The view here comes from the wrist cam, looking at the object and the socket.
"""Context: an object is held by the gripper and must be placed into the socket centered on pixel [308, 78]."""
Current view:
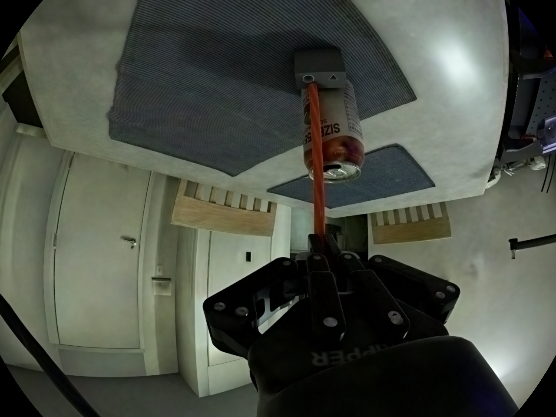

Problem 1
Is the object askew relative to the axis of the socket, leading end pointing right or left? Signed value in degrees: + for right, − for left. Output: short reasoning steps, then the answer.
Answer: Leading end at (312,85)
50 mm back along its center line: (315,126)
If it were straight, that would be at (315,124)
The difference has a component of 0.5 px right
At about 1.11 px/mm, that's 0.5 / 1.11 = 0.5 mm
Its tail end leans asin(0.5 / 50) = 1° that way, so its leading end points left
=> -1

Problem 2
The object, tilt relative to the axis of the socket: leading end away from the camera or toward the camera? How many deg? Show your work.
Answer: Leading end at (312,85)
50 mm back along its center line: (315,126)
If it were straight, that would be at (315,124)
The difference has a component of 2.5 px away from the camera
At about 0.62 px/mm, that's 2.5 / 0.62 = 4.0 mm
Its tail end leans asin(4.0 / 50) = 5° that way, so its leading end points toward the camera
=> Toward, 5 degrees

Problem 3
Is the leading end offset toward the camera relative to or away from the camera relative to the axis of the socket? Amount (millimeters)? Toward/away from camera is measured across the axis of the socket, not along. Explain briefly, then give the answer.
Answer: Leading end at (312,85), socket at (308,78)
Gap along the axis ≈ 2.0 mm
Pushed straight in, it lands at (312,84)
Its miss has a component of 5.7 px away from the camera
Scale that way ≈ 0.69 px/mm
Offset = 5.7 / 0.69 = 8.3 mm
=> Away, 8.3 mm

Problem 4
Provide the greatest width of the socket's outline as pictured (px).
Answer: 10 px

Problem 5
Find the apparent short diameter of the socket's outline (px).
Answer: 7 px

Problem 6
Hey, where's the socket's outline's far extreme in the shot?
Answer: (308,82)

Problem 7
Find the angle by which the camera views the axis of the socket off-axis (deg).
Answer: 43 degrees

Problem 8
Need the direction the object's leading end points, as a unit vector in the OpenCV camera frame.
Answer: [0.01, -0.99, 0.15]

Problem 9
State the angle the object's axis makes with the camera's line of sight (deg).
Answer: 49 degrees

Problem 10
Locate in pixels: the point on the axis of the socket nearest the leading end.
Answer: (308,80)
